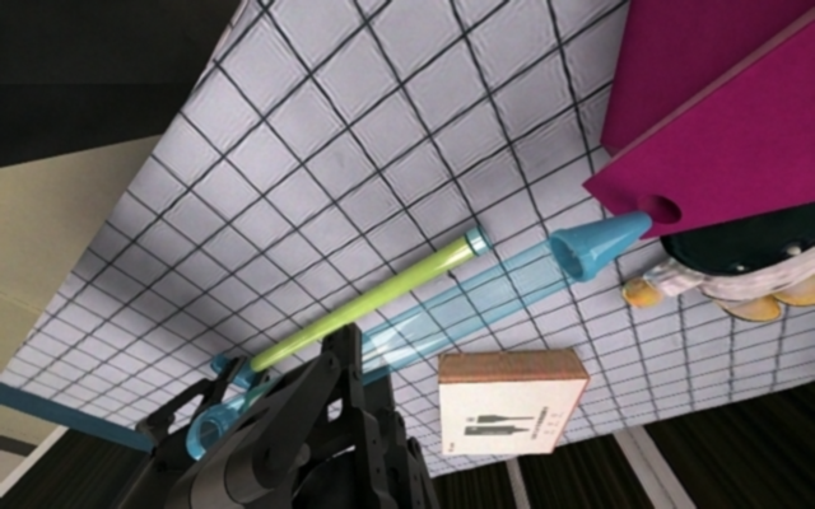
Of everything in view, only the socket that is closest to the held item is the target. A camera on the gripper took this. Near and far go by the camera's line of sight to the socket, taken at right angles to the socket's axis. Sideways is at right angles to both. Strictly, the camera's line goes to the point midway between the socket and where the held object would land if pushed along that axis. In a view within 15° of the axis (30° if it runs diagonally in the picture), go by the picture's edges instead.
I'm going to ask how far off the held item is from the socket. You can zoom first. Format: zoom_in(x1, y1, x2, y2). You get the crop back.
zoom_in(530, 170, 720, 360)
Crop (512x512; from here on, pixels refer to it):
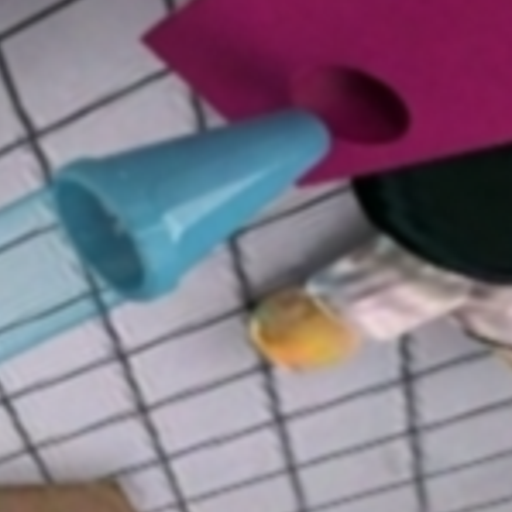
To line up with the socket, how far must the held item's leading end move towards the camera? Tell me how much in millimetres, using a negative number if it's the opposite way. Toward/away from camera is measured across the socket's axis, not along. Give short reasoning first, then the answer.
Leading end at [307, 131], socket at [346, 105]
Gap along the axis ≈ 6.3 mm
Pushed straight in, it lands at [331, 111]
Its miss has a component of 13.2 px further from the camera
Scale that way ≈ 3.58 px/mm
Offset = 13.2 / 3.58 = 3.7 mm
Final answer: 3.7
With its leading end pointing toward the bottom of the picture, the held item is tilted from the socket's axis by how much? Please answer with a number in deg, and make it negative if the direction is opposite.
14
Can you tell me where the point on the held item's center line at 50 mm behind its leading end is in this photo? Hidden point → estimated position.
[80, 244]
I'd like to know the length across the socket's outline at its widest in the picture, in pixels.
127 px
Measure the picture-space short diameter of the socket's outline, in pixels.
71 px
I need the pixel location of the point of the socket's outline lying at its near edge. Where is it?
[378, 78]
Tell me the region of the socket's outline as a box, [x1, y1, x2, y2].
[289, 64, 410, 145]
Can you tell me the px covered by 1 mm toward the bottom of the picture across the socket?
5.9
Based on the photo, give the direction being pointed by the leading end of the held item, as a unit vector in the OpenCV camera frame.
[0.88, -0.47, -0.11]
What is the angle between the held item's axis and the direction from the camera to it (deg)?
56°
